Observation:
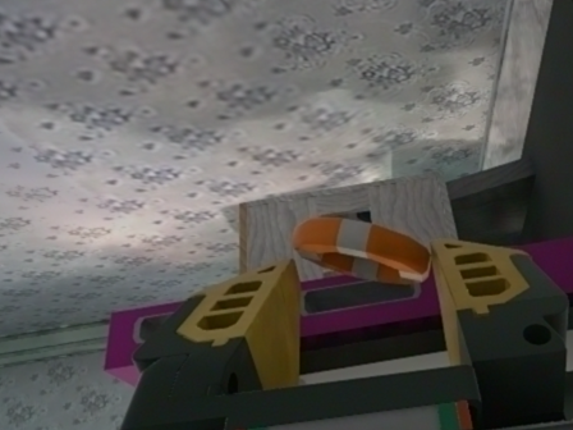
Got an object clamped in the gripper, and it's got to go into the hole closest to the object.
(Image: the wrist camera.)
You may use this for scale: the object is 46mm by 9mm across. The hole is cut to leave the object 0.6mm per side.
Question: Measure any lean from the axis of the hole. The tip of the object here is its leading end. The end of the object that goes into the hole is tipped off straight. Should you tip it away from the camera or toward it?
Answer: toward
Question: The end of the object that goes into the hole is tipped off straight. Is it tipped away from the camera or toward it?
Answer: away
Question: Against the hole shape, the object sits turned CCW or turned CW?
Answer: CW
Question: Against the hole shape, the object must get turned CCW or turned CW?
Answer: CCW
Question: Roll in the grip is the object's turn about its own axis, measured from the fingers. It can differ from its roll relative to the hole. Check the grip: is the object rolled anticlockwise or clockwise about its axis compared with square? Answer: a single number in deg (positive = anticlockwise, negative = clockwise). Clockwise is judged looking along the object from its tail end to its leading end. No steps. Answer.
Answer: -19
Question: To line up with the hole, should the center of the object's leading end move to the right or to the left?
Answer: Left
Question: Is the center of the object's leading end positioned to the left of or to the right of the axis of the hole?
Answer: Right
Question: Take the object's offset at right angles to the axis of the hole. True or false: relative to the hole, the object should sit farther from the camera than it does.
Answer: True
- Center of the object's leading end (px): [368, 268]
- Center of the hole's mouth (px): [359, 294]
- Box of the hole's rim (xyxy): [303, 274, 416, 314]
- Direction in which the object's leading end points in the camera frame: [0.05, 0.36, 0.93]
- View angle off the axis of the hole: 23°
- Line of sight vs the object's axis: 14°
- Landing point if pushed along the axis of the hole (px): [377, 299]
